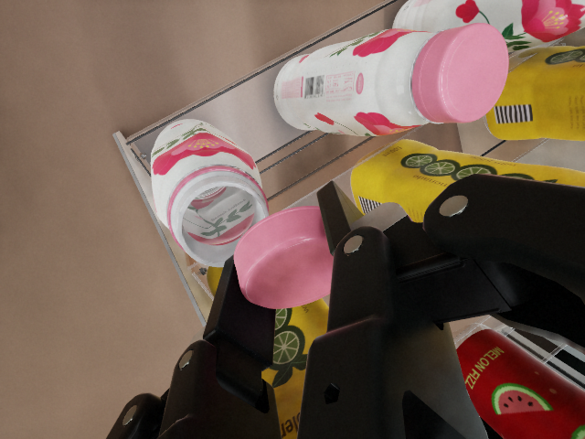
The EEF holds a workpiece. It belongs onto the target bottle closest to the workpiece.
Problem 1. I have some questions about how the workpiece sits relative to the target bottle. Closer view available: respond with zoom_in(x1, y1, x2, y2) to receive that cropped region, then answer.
zoom_in(130, 80, 450, 400)
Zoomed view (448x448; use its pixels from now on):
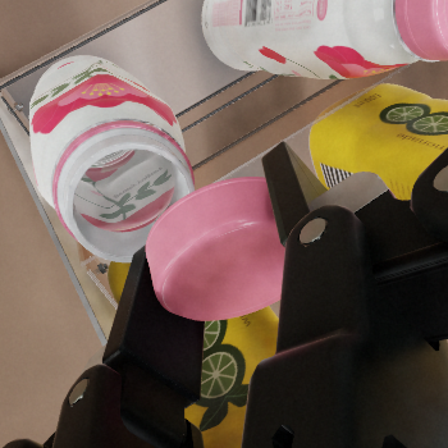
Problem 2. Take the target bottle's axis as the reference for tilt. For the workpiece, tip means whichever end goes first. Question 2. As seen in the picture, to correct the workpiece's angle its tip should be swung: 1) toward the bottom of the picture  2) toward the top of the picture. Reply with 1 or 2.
1
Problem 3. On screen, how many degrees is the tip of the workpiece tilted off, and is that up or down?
27°, up
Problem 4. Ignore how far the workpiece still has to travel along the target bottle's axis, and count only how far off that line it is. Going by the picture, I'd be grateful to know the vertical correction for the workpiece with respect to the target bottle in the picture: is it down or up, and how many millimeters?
Up, 3.6 mm
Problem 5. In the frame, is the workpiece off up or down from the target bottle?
down
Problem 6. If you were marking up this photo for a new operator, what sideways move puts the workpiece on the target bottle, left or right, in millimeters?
Left, 19.5 mm
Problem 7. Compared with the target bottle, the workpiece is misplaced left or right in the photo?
Right
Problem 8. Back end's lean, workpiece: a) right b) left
b
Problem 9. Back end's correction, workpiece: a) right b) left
a
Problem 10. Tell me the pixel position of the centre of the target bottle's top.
(134,205)
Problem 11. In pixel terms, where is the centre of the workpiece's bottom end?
(228,236)
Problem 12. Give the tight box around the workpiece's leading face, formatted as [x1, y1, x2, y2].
[145, 176, 305, 283]
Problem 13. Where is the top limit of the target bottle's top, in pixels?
(129,141)
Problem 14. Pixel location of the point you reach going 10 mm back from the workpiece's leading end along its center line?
(240,269)
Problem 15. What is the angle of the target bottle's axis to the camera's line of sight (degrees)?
22
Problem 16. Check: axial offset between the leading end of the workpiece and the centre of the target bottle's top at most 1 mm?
No
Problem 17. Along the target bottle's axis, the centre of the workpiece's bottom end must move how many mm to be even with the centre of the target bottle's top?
19.7 mm
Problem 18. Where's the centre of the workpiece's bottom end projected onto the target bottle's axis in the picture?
(147,234)
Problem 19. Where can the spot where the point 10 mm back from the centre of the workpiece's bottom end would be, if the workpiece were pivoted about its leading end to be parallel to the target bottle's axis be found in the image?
(243,253)
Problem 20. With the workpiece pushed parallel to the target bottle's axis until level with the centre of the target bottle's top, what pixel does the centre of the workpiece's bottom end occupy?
(204,208)
